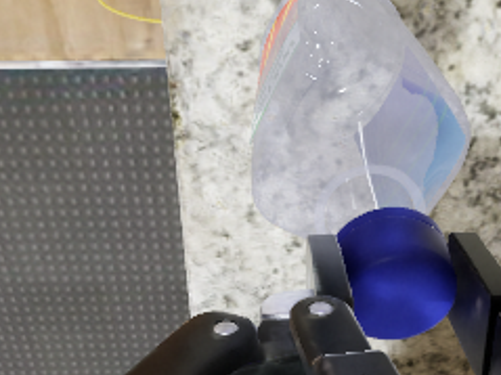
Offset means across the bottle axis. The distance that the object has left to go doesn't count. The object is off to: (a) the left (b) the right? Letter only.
b
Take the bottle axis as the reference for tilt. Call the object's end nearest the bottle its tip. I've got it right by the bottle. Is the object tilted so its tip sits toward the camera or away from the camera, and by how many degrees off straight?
Tip toward the camera, 5°
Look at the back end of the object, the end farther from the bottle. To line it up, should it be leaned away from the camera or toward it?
Toward it
